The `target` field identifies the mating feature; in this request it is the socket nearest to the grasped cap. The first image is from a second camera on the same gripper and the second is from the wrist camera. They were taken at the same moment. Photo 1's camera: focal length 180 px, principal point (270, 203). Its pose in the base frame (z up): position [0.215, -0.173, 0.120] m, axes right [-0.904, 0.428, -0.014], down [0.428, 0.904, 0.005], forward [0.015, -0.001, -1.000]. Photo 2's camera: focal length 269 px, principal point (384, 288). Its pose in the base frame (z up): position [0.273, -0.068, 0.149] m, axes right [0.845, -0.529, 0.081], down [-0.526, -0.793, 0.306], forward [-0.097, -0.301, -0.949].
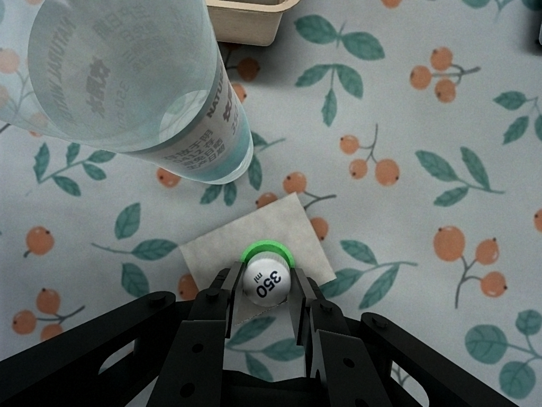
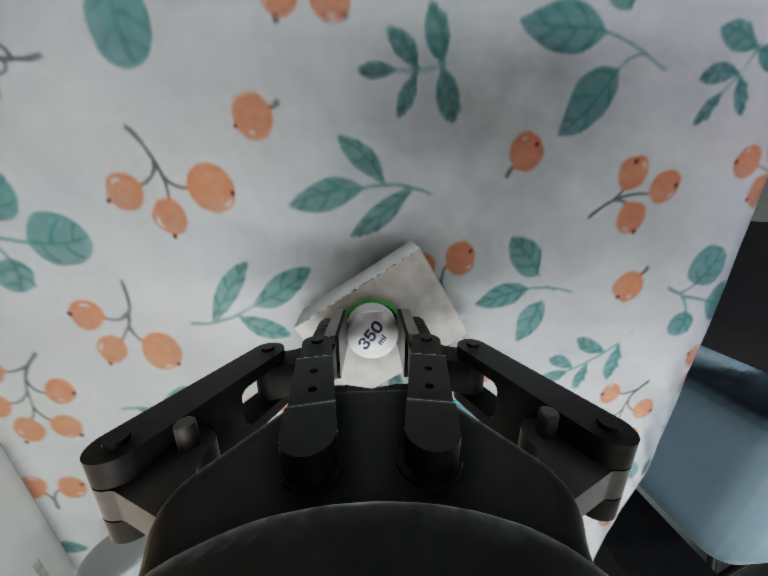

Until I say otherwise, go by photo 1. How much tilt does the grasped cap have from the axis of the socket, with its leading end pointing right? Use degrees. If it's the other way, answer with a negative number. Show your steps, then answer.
Leading end at (267, 273)
10 mm back along its center line: (266, 279)
If it were straight, that would be at (267, 279)
The difference has a component of 0.2 px left
At about 1.63 px/mm, that's 0.2 / 1.63 = 0.1 mm
Its back end leans asin(0.1 / 10) = 1° that way, so its leading end points right
=> 1
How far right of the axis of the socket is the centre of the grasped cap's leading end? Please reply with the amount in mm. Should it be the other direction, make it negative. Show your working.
Leading end at (267, 273), socket at (266, 268)
Gap along the axis ≈ 2.3 mm
Pushed straight in, it lands at (267, 271)
Its miss has a component of 1.2 px right
Scale that way ≈ 1.46 px/mm
Offset = 1.2 / 1.46 = 0.8 mm
=> 0.8
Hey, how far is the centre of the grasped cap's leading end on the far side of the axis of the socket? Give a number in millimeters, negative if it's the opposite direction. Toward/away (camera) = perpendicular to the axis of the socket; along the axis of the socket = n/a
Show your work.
Photo 1: leading end at (267, 273), socket at (266, 268)
Photo 2: leading end at (371, 325), socket at (372, 327)
Let g be the gap along the axis, d the offset away from photo 1's camera, and s the offset to the right in photo 1
s ≈ 0.8 mm
In photo 1 it looks 3.1 mm out along the axis: 0.34 g + 0.94 d - 0.01 s = 3.1
In photo 2 it looks -1.2 mm out along the axis: 0.44 g - 0.9 d - 0.04 s = -1.2
Solving: g = 2.4 mm, d = 2.5 mm
=> 2.5
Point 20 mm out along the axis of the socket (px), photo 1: (265, 280)
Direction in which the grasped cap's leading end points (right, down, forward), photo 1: [0.03, -0.04, 1.00]
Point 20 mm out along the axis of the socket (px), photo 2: (374, 343)
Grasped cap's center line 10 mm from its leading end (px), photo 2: (372, 332)
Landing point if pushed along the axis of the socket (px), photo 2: (371, 323)
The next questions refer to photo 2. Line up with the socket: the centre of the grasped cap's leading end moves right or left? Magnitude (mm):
0.7 mm right
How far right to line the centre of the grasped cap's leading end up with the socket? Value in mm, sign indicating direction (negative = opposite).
0.7
